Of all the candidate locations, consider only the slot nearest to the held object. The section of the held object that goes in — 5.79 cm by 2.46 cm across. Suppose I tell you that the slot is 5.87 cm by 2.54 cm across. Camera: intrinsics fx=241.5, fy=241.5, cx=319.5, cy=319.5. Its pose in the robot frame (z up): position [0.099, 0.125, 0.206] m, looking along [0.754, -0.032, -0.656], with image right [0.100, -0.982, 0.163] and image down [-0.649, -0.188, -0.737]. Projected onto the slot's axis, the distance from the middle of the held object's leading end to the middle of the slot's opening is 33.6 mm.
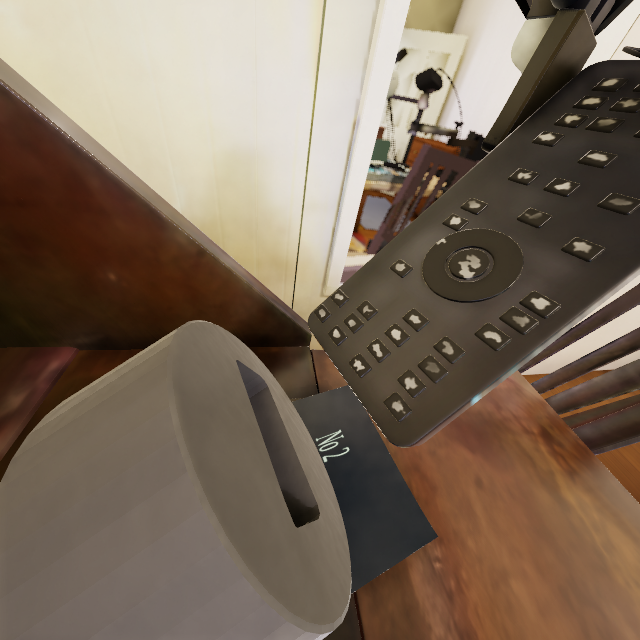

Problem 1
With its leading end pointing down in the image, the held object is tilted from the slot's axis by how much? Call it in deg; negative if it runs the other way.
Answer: 5

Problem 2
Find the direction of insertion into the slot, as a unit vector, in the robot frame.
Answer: [-0.49, 0.72, -0.50]

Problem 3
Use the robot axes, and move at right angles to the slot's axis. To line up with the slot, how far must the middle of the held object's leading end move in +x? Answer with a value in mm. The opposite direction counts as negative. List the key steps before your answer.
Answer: Move down in the image ≈ -0.6 mm, along [-0.66, -0.68, -0.32]
Move away from the camera ≈ 0.6 mm, along [0.57, -0.18, -0.80]
x: -0.6 × -0.66 + 0.6 × 0.57 = 0.7 mm
So: 0.7

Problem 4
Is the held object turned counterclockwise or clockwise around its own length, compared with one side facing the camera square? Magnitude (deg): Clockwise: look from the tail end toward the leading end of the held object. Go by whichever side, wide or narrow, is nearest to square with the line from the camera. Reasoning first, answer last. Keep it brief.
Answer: Across its leading end, its midline runs from [316, 332] to [400, 449]
Square to the camera, that would run from [307, 327] to [402, 443]
So it's rolled about 21° clockwise
So: clockwise, 21 degrees

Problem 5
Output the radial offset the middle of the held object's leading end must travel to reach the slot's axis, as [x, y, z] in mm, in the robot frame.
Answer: [0.8, 0.3, -0.3]

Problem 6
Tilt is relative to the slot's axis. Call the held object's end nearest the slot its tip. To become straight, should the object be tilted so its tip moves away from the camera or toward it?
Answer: It should be tilted so its tip moves toward the camera.

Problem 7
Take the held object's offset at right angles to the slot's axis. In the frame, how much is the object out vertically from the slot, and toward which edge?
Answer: 0.6 mm, toward the bottom edge

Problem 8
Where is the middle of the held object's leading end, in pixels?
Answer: [351, 380]

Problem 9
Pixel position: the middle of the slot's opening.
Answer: [275, 430]

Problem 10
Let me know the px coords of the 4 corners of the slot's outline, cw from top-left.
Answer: [234, 357], [265, 379], [323, 517], [294, 529]

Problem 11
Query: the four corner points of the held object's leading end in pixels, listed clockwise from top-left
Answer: [303, 322], [327, 341], [406, 448], [393, 450]

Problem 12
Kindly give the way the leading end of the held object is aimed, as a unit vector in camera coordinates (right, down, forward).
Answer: [-0.74, 0.66, 0.09]

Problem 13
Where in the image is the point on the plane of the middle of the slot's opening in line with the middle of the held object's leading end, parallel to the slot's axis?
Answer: [275, 432]
